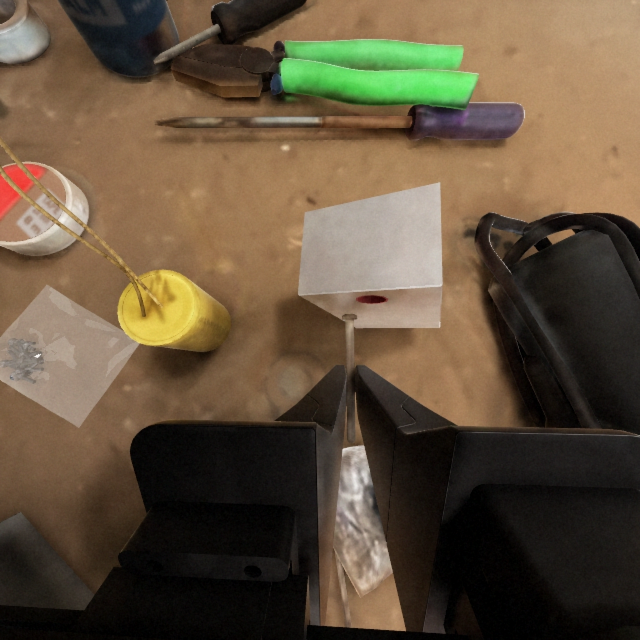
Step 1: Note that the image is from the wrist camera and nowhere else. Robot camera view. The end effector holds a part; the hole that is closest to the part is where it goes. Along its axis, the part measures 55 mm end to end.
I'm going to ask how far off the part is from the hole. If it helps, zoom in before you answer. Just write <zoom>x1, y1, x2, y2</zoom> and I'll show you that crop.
<zoom>300, 280, 410, 390</zoom>
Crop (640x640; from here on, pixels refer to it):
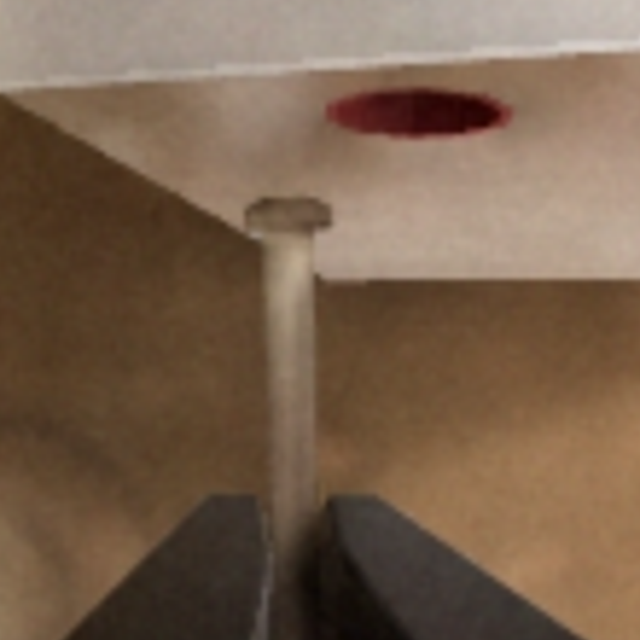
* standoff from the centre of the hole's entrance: 4.7 mm
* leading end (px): (288, 197)
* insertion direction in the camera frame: [0.07, -0.98, 0.18]
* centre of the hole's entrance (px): (417, 115)
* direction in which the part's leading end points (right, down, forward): [-0.01, -1.00, 0.00]
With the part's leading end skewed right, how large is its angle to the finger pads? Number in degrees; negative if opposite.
-1
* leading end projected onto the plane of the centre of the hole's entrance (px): (291, 136)
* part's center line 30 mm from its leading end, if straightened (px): (269, 613)
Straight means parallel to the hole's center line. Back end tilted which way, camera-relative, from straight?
Away from the camera.
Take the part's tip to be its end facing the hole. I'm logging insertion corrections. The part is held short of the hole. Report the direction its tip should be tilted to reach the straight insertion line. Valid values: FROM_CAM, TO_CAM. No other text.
FROM_CAM
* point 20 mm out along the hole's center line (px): (409, 404)
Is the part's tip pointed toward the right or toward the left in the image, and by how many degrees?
Toward the left, 3°
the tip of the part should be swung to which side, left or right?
right
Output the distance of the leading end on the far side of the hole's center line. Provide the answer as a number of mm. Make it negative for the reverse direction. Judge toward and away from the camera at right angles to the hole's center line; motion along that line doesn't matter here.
+6.9
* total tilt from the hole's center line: 11°
